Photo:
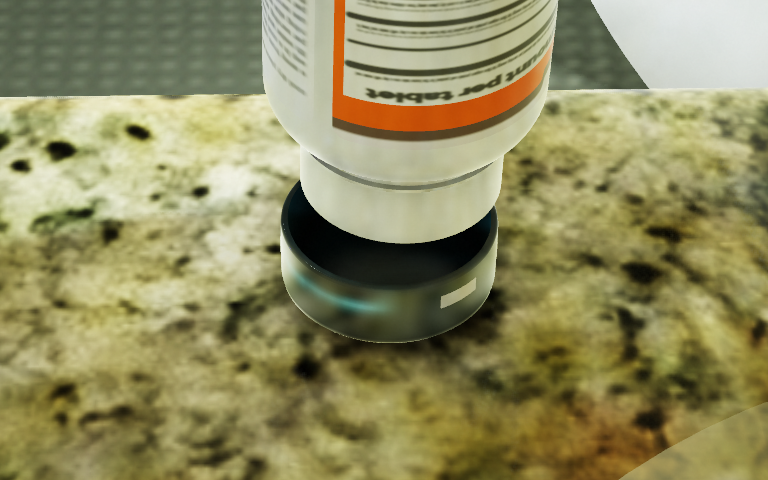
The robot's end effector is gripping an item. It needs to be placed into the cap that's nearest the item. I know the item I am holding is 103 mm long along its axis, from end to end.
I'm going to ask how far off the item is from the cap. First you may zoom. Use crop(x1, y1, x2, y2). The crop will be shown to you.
crop(250, 0, 670, 420)
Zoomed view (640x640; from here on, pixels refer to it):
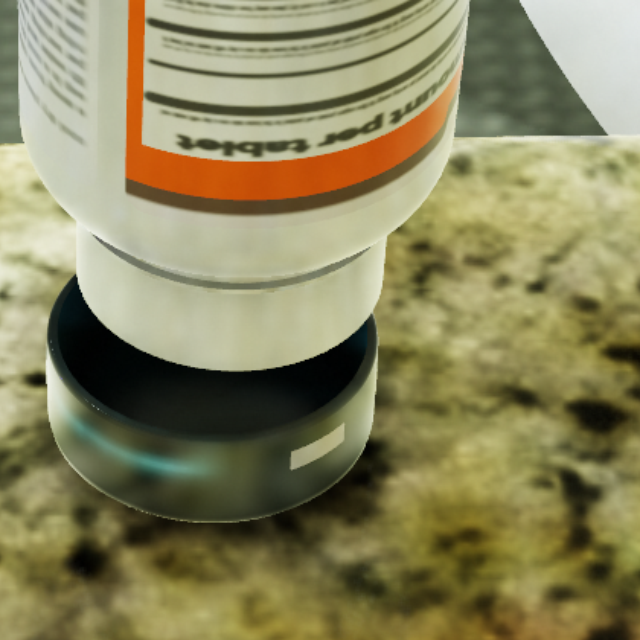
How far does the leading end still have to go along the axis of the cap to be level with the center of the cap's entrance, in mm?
5.3 mm
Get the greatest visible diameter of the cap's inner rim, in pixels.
310
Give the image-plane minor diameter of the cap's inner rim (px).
203
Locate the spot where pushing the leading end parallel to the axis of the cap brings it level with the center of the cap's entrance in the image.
[228, 300]
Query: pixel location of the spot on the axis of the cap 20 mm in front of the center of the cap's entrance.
[215, 199]
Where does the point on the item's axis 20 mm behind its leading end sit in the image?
[236, 136]
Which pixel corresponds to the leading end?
[229, 267]
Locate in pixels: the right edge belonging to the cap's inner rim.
[368, 333]
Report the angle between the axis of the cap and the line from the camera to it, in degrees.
49
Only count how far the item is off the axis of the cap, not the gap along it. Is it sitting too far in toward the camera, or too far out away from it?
Too far out away from it
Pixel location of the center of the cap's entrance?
[212, 329]
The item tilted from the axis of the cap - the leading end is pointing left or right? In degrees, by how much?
1 degree left
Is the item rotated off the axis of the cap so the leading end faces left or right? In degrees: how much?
1 degree left
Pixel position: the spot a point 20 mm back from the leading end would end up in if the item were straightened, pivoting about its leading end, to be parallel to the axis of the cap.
[233, 134]
